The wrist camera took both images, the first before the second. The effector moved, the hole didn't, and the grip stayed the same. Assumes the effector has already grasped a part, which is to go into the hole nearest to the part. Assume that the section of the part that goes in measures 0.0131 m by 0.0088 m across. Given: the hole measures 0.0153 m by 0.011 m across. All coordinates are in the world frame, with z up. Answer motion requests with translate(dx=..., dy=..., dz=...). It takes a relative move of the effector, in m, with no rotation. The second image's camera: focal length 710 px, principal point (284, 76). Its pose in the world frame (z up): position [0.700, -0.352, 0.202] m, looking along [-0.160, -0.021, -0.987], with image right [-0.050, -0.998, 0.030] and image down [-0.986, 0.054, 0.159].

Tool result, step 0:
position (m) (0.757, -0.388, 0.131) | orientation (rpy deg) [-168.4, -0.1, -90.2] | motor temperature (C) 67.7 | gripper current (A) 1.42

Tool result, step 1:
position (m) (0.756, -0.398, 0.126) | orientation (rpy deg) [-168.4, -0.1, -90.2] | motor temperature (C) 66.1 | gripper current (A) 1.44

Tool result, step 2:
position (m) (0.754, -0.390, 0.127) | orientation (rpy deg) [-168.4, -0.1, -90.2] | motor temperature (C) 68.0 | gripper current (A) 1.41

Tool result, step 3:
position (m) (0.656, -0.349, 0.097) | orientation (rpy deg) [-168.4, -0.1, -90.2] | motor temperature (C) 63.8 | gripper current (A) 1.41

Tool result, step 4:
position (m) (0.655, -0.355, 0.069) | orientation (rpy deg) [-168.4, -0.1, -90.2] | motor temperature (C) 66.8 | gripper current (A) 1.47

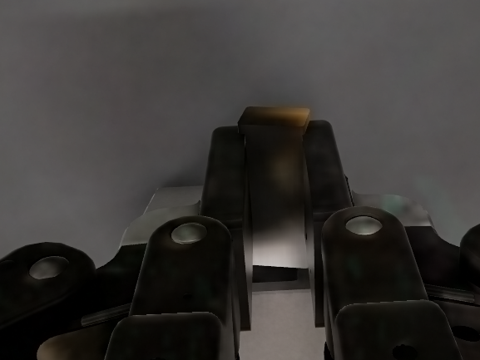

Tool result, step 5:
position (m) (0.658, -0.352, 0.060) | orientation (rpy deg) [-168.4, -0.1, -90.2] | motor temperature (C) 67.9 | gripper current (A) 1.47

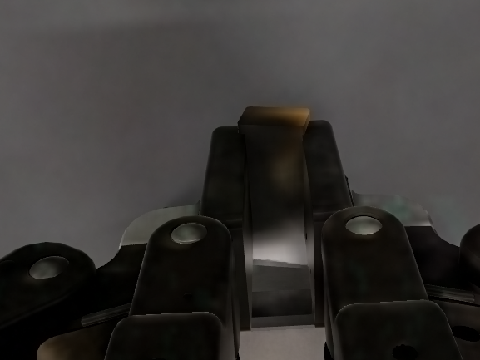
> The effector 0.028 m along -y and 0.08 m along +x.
translate(dx=0.080, dy=-0.028, dz=0.000)
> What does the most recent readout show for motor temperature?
67.9 C
